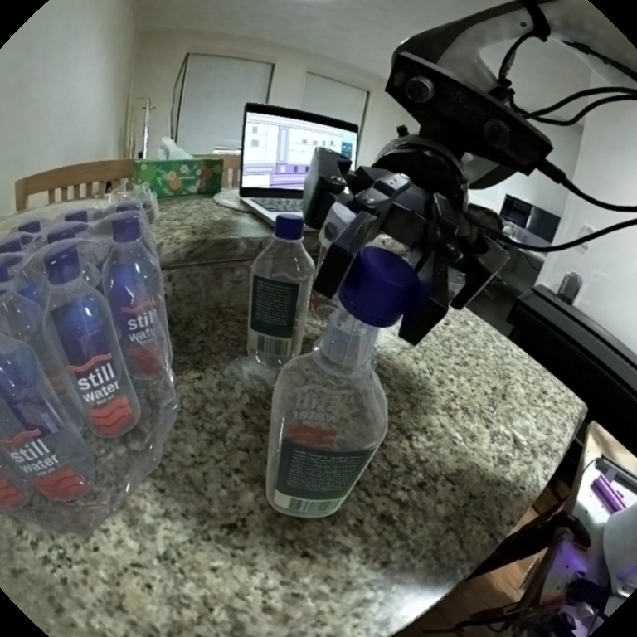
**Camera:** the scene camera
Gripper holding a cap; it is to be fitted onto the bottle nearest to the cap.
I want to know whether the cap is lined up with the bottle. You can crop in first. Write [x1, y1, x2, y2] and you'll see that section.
[290, 230, 430, 370]
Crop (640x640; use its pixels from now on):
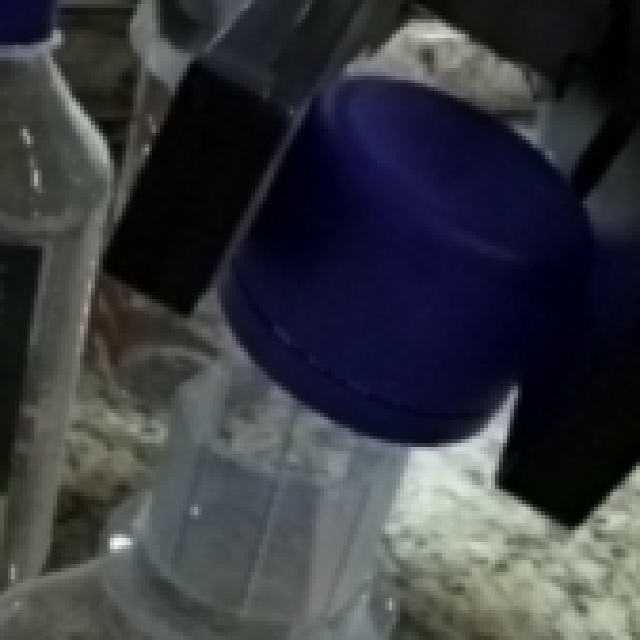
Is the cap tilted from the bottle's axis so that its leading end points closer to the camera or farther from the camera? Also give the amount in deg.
Farther, 8°
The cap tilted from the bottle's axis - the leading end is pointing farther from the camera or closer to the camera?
Farther
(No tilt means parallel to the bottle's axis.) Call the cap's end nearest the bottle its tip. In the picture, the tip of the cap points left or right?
left
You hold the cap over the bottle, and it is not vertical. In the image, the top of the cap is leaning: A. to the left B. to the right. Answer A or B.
B
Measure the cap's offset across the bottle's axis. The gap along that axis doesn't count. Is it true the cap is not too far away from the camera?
Yes
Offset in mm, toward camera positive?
1.9 mm
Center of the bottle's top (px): [293, 419]
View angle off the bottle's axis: 59°
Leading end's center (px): [361, 331]
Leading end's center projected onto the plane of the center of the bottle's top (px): [329, 439]
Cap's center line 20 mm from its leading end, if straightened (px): [417, 133]
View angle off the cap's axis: 57°
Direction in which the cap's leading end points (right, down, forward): [-0.33, 0.68, 0.65]
